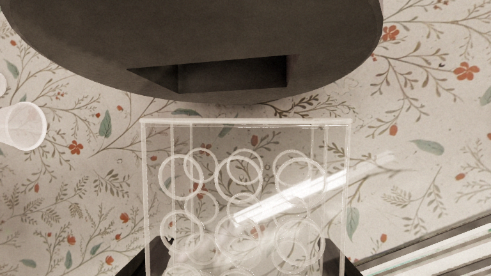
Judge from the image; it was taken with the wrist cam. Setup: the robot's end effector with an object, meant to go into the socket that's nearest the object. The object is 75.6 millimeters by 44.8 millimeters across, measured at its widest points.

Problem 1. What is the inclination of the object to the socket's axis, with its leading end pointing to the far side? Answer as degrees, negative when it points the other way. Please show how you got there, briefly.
Leading end at (245, 120)
50 mm back along its center line: (244, 221)
If it were straight, that would be at (248, 224)
The difference has a component of 2.8 px to the far side
At about 1.06 px/mm, that's 2.8 / 1.06 = 2.6 mm
Its back end leans asin(2.6 / 50) = 3° that way, so its leading end points to the near side
Answer: -3

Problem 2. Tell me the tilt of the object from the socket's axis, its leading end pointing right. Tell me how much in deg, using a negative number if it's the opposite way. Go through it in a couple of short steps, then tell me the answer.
Leading end at (245, 120)
50 mm back along its center line: (244, 221)
If it were straight, that would be at (248, 224)
The difference has a component of 3.0 px left
At about 2.04 px/mm, that's 3.0 / 2.04 = 1.5 mm
Its back end leans asin(1.5 / 50) = 2° that way, so its leading end points right
Answer: 2

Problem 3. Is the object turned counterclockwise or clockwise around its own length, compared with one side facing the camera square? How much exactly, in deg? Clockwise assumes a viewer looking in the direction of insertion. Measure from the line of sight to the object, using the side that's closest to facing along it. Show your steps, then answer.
Across its leading end, its midline runs from (170, 120) to (328, 120)
Square to the camera, that would run from (166, 120) to (324, 121)
So it's rolled about 7° counterclockwise
Answer: counterclockwise, 7 degrees

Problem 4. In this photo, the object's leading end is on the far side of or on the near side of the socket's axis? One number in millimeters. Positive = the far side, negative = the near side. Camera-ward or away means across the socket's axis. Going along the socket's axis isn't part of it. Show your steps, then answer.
Leading end at (245, 120), socket at (221, 79)
Gap along the axis ≈ 24.7 mm
Pushed straight in, it lands at (243, 68)
Its miss has a component of 10.9 px to the near side
Scale that way ≈ 0.7 px/mm
Offset = 10.9 / 0.7 = 15.6 mm
Answer: -15.6
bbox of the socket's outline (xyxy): [124, 53, 300, 93]
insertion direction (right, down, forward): [-0.03, -1.00, -0.01]
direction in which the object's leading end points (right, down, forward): [0.01, -1.00, -0.06]
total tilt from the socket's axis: 3 degrees
